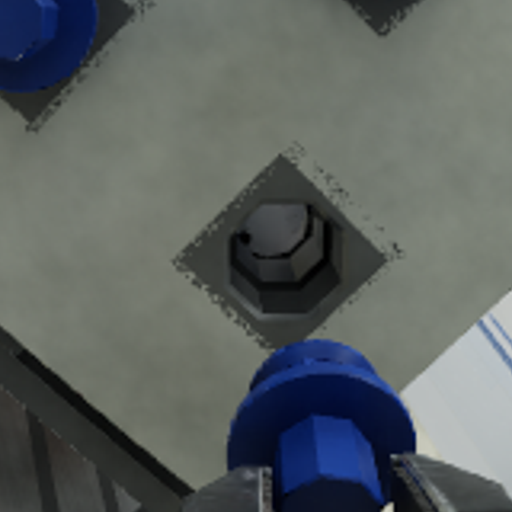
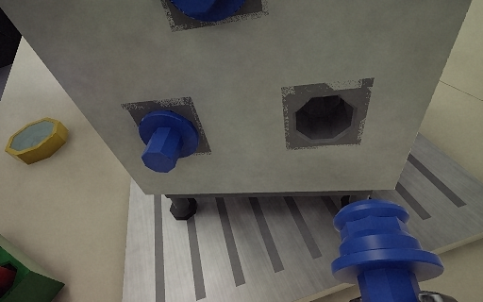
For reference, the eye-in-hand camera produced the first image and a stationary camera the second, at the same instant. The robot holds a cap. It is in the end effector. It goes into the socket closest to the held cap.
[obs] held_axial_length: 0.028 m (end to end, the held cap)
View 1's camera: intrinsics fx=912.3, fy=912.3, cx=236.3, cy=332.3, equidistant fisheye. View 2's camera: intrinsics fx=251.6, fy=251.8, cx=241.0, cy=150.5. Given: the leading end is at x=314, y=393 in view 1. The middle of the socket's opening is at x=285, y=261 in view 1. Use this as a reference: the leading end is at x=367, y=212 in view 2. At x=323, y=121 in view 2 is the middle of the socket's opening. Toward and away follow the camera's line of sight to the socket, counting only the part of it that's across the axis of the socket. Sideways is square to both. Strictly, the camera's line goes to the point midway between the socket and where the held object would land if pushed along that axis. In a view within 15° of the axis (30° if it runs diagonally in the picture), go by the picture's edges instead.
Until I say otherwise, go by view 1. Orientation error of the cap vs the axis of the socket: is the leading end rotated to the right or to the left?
Right
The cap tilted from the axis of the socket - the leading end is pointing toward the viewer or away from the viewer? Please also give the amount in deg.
4° toward
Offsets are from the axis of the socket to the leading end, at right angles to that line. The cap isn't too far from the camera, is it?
Yes, it is.
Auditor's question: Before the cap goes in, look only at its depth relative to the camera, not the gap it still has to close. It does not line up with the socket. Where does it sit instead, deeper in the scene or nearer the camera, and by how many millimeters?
Deeper in the scene, 9 mm
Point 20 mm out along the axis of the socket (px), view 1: x=297, y=298
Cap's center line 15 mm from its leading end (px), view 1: x=322, y=454
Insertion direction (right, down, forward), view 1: [-0.03, -0.34, 0.94]
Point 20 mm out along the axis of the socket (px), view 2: x=332, y=164
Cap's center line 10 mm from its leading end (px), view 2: x=377, y=250
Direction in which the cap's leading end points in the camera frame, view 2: [0.05, -0.78, 0.63]
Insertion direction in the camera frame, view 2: [0.10, -0.72, 0.69]
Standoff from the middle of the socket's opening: 32 mm
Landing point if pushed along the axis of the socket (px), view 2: x=344, y=132
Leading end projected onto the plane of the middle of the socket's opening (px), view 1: x=292, y=315
